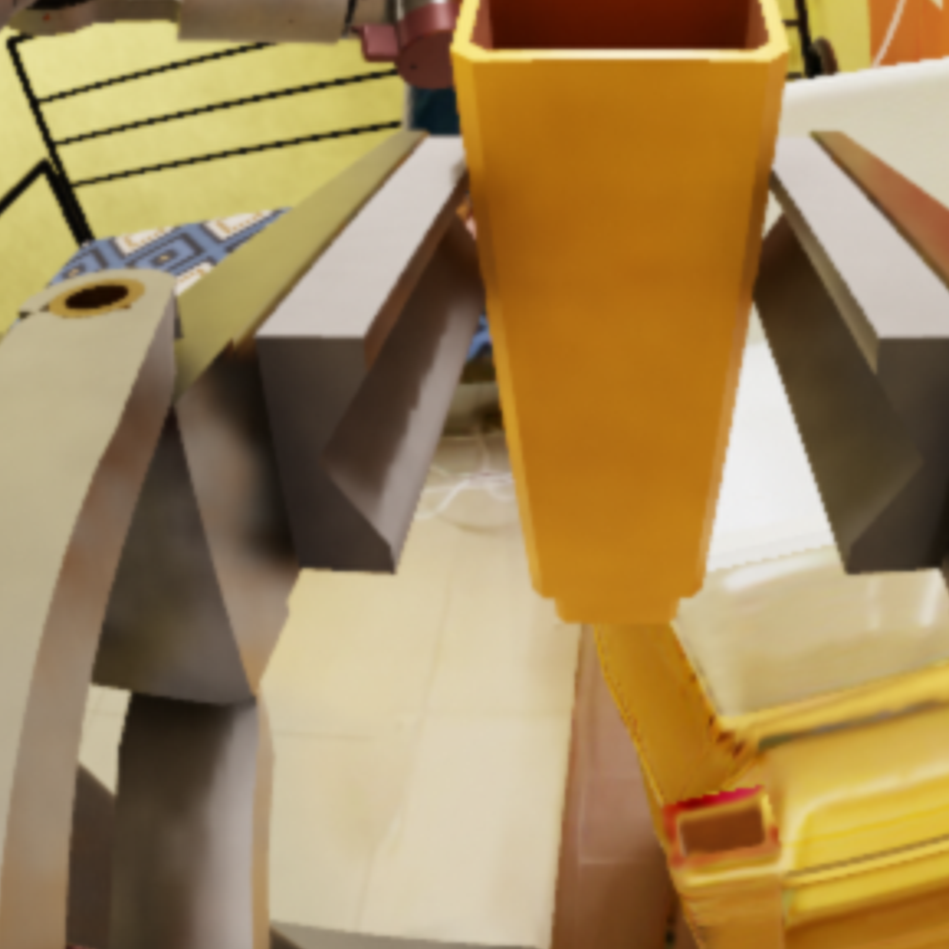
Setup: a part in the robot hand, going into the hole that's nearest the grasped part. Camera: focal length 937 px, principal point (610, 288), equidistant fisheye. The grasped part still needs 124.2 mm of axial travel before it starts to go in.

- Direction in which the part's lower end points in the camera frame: [0.00, 0.68, 0.73]
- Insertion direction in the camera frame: [0.16, 0.83, 0.54]
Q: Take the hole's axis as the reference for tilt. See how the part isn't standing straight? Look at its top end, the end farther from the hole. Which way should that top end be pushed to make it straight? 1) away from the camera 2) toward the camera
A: 1
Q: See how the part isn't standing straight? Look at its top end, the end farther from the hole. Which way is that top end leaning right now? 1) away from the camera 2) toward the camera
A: 2
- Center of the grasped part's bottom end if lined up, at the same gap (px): (679, 602)
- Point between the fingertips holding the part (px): (619, 208)
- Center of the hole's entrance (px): (720, 828)
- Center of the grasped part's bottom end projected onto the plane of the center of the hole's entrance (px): (677, 817)
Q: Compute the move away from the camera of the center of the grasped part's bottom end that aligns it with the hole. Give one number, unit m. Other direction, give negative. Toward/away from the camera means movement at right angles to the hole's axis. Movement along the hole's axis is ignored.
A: -0.0072
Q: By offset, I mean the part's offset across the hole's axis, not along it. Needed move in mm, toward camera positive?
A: 7.2 mm
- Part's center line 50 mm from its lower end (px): (617, 471)
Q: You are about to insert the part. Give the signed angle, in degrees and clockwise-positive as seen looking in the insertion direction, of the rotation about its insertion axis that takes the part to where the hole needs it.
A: -6°
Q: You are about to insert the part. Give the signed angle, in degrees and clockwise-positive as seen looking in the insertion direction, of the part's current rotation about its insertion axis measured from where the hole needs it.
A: +6°
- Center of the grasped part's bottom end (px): (616, 590)
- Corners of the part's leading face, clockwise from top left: (558, 558), (674, 557), (677, 622), (556, 623)
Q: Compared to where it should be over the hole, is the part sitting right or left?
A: left
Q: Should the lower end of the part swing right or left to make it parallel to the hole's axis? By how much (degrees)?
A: Right, 7°
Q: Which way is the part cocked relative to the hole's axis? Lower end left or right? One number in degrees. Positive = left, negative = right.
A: 7
